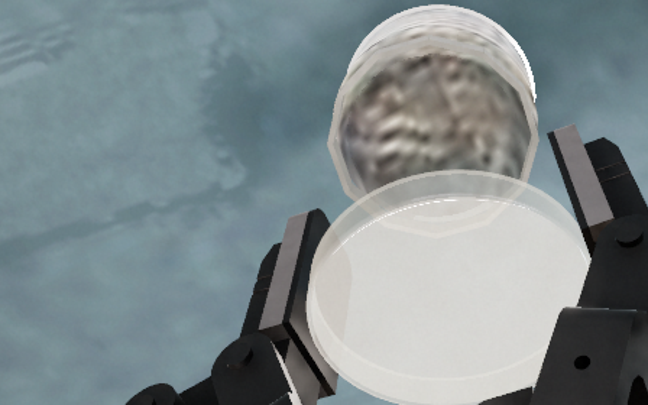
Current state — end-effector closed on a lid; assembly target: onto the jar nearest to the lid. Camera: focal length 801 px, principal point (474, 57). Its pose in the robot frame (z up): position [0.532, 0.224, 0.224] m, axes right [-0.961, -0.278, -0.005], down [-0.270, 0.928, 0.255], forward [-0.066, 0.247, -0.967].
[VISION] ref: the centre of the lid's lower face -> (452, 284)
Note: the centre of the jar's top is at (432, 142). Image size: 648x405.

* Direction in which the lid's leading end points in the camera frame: [-0.08, -0.48, 0.88]
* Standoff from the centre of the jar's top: 36.9 mm
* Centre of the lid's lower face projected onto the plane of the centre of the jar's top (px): (457, 207)
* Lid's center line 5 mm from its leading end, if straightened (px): (451, 297)
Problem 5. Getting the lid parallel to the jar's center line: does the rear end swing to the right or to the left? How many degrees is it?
6° left
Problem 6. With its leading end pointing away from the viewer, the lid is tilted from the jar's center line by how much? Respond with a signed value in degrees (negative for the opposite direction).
-13
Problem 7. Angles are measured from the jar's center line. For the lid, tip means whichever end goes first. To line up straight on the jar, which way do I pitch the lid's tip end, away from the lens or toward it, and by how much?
Away from the lens, 13°
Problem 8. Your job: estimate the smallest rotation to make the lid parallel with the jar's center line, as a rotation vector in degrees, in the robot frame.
[12, 8, 0]
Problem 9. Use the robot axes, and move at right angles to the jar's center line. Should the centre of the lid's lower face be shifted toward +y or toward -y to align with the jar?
-y
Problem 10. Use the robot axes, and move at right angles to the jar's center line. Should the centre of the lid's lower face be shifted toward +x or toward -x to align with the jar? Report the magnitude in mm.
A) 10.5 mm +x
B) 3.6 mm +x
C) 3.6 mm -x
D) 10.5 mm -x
A
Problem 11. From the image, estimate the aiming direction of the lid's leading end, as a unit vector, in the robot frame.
[0.14, -0.20, -0.97]
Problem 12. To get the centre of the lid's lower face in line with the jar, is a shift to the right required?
No
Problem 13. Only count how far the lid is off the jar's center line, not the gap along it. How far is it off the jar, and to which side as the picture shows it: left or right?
7.7 mm to the right
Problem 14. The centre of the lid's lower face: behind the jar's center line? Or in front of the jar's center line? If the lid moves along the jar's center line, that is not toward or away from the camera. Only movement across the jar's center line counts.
Behind
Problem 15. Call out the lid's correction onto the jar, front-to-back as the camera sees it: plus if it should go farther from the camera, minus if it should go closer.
-16.8 mm
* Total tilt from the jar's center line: 14°
